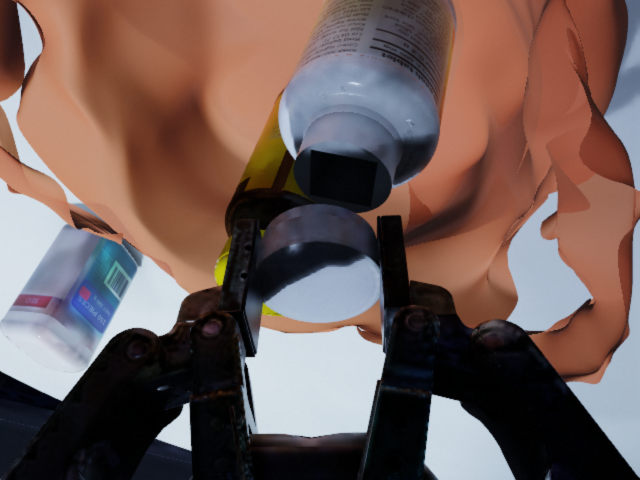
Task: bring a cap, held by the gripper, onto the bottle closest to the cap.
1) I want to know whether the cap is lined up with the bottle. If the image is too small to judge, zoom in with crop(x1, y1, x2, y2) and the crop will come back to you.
crop(230, 110, 440, 320)
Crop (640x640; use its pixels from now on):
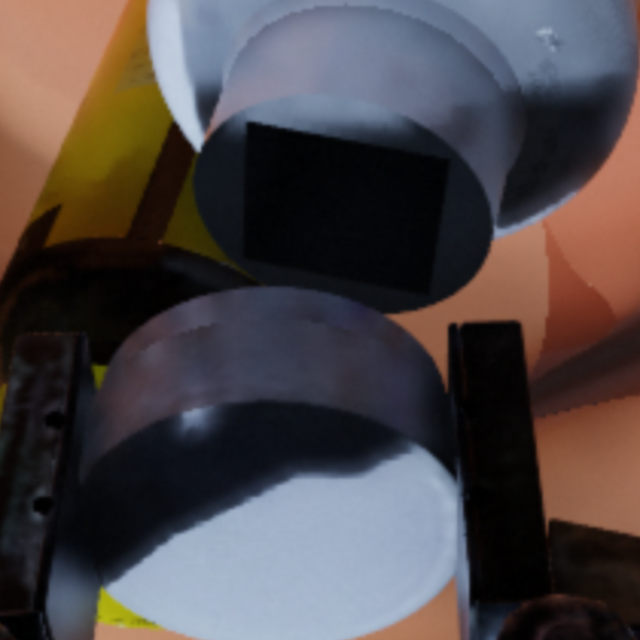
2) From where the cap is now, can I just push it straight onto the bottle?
No. Tilt the cap's tail end 12 deg left and 7 deg away from the camera, pivoting on its leading end. Shift the cap 14 mm towards the camera. Then push it straight on.
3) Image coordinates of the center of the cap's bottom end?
x=273, y=412
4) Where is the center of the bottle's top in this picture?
x=340, y=212
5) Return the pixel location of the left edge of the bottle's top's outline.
x=192, y=167
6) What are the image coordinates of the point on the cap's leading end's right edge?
x=441, y=437
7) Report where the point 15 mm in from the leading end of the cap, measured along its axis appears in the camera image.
x=270, y=524
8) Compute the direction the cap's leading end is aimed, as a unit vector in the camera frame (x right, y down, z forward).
[0.02, -0.73, 0.68]
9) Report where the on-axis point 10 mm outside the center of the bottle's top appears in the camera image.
x=319, y=281
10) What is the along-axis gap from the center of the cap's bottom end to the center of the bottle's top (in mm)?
18 mm
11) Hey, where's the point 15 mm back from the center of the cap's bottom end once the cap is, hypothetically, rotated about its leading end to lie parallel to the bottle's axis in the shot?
x=238, y=528
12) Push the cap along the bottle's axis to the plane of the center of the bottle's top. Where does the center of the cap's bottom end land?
x=310, y=290
